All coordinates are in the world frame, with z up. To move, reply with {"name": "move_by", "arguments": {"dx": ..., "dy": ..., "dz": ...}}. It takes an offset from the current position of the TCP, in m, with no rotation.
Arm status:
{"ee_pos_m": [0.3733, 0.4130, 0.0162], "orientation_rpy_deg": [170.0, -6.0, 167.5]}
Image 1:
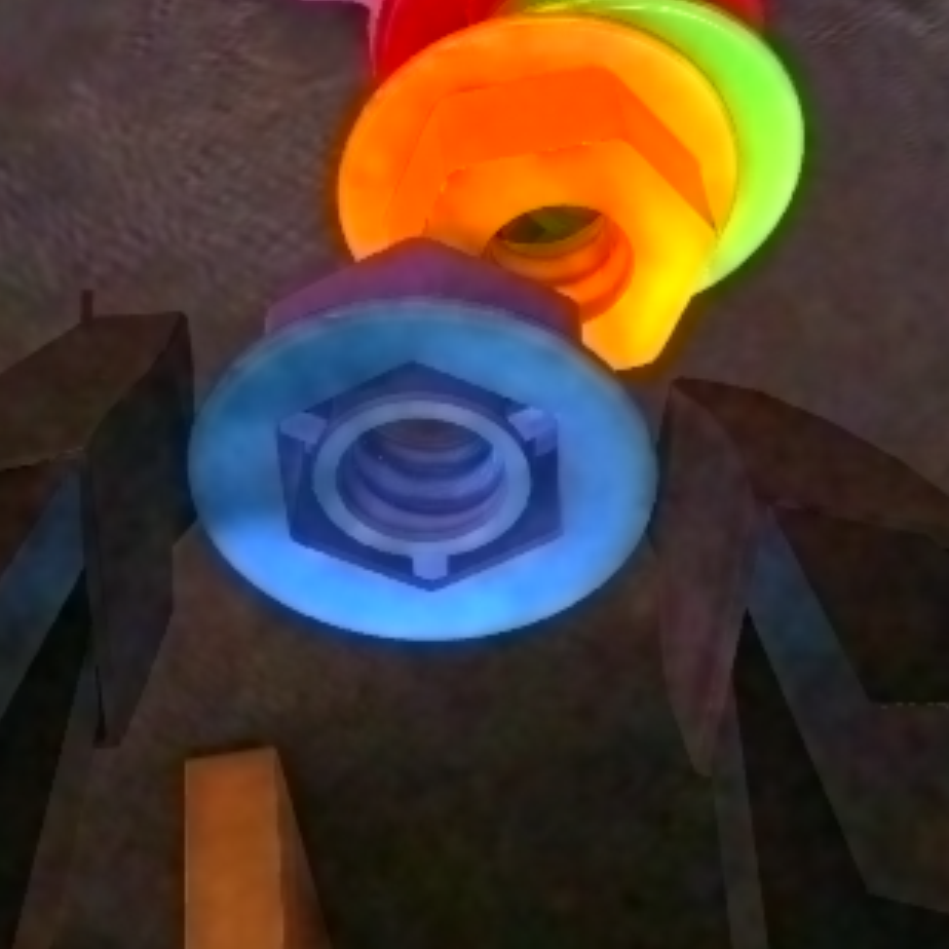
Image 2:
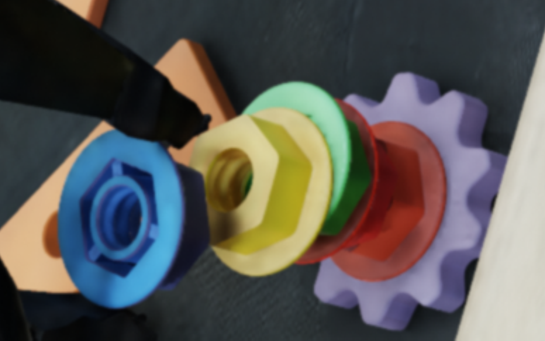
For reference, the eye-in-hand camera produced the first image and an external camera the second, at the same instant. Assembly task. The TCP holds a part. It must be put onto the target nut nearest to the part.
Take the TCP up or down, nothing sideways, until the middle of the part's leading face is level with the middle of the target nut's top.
{"name": "move_by", "arguments": {"dx": 0.0000, "dy": 0.0000, "dz": -0.0119}}
